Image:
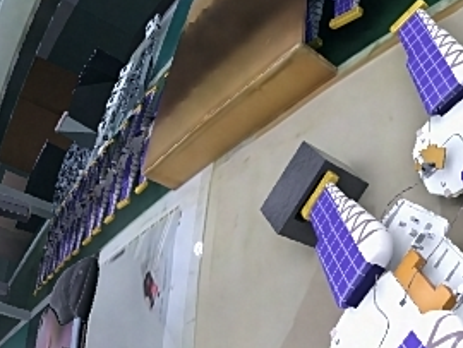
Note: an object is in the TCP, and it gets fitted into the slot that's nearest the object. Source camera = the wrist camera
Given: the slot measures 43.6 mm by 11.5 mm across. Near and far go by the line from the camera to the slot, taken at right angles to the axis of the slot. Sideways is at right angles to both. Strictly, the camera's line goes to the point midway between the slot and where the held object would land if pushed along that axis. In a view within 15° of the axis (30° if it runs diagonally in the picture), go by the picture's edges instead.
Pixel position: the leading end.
(317, 193)
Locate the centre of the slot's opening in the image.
(313, 198)
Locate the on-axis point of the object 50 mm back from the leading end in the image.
(335, 220)
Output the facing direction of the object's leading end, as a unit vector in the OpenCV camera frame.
[-0.29, -0.43, 0.86]
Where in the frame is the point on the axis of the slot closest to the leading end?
(314, 199)
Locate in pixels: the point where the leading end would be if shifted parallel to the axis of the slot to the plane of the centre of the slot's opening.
(316, 192)
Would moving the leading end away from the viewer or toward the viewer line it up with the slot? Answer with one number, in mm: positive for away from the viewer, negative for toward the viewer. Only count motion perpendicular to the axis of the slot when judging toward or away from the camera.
2.1
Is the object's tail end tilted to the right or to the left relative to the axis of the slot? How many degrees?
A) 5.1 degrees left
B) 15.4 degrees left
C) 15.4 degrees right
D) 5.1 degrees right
A
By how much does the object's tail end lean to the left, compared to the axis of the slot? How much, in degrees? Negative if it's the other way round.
5.1
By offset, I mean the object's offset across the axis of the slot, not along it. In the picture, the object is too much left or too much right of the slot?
Too much right
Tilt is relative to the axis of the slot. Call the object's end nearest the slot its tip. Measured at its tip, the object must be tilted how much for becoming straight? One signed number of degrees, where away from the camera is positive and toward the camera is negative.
-12.4°
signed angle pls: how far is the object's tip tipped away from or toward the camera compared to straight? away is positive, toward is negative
+12.4°
